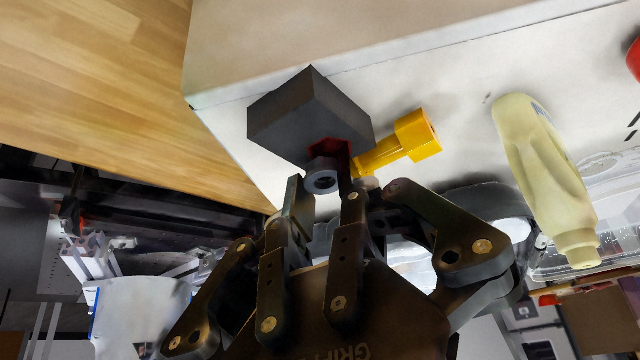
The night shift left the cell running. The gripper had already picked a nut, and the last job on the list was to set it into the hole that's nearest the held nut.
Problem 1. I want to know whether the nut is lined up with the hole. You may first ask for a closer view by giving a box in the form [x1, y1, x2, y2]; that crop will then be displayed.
[260, 100, 380, 220]
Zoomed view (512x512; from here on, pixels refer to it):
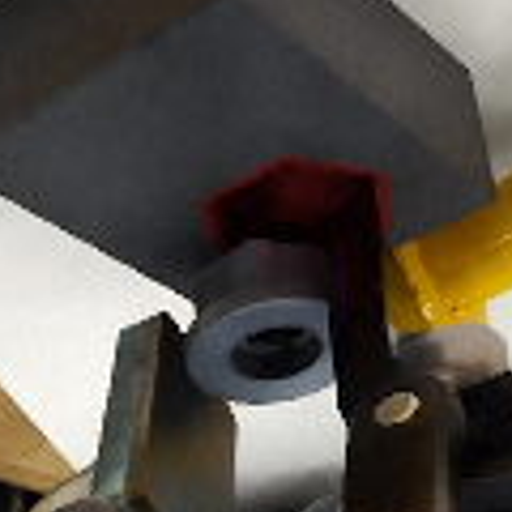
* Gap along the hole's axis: 4 mm
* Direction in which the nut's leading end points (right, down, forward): [-0.16, -0.80, 0.57]

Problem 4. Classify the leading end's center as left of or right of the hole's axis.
Left

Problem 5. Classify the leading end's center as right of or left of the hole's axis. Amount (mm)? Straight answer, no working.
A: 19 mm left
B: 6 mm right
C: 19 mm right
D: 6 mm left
D

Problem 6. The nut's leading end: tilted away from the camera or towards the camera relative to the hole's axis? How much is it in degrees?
Away, 5°

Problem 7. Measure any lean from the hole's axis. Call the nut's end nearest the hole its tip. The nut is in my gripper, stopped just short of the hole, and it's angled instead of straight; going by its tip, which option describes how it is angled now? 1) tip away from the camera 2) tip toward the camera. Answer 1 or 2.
1

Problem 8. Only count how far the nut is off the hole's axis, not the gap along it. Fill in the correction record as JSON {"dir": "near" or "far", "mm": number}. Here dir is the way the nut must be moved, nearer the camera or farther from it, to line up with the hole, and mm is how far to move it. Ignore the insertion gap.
{"dir": "near", "mm": 9}

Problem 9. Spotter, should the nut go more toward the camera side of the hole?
Yes
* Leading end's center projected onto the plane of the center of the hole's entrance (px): [258, 259]
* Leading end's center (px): [261, 284]

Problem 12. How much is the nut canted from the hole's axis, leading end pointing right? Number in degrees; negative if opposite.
-4
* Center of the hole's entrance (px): [297, 218]
